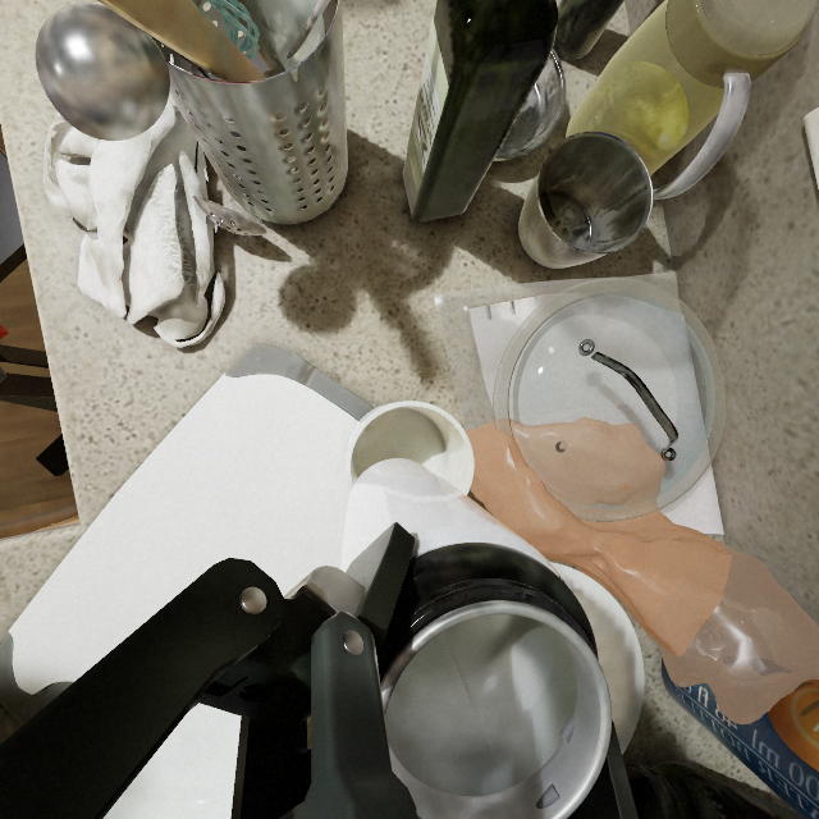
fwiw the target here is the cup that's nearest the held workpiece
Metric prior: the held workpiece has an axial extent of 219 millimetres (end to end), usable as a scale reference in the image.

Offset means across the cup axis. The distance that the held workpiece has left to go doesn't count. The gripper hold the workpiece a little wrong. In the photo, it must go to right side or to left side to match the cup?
Right side
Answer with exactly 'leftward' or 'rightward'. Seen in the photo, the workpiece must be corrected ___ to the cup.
rightward
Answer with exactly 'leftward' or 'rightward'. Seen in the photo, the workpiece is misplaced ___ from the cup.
leftward
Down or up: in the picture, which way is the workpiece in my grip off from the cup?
down
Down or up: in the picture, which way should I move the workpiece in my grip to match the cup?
up
